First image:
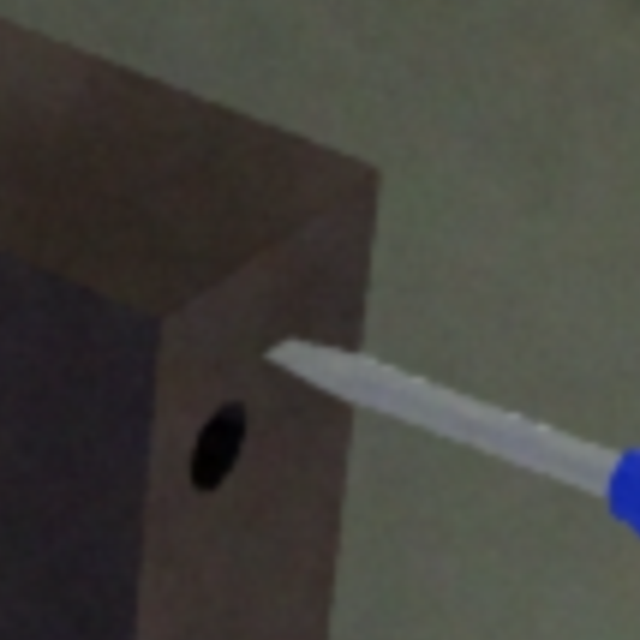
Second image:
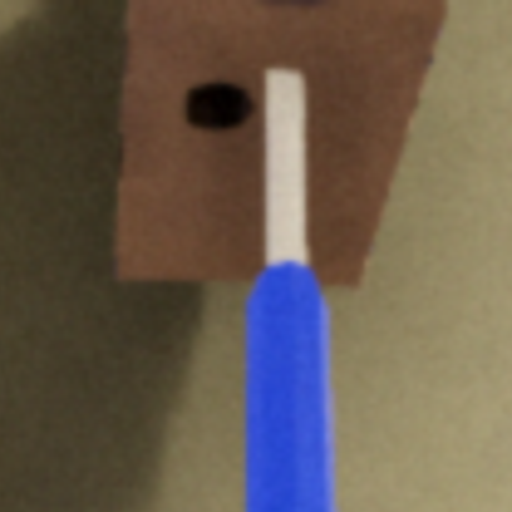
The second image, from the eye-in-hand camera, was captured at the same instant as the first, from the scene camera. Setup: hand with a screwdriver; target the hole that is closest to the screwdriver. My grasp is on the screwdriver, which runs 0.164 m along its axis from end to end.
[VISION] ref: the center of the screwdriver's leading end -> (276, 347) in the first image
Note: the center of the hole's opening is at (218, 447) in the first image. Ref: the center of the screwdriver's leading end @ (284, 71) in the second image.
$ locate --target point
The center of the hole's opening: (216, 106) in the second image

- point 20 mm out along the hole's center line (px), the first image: (473, 559)
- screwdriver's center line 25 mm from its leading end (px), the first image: (597, 469)
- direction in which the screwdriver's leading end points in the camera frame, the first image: [-0.85, -0.32, 0.42]
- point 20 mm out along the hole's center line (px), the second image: (215, 260)
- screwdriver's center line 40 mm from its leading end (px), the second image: (289, 405)
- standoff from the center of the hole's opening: 0.4 mm
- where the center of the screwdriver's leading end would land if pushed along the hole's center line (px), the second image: (284, 68)
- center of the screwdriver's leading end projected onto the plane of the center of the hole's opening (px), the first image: (270, 344)

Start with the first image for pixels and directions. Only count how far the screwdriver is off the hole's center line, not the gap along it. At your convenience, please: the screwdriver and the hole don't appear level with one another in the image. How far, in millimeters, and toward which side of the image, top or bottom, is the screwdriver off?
Toward the top, 7.7 mm

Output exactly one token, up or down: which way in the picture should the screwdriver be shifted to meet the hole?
down

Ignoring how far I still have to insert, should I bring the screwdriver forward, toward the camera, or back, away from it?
I should bring it forward.

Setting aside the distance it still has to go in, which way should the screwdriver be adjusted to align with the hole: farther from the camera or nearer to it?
Nearer

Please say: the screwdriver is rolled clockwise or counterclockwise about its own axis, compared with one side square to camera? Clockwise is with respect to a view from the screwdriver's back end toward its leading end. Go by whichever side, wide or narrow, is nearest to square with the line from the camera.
counterclockwise

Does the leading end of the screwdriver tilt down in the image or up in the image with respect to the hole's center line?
down

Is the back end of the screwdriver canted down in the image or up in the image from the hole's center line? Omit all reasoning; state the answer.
up

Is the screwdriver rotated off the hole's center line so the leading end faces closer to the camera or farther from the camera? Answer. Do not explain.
farther
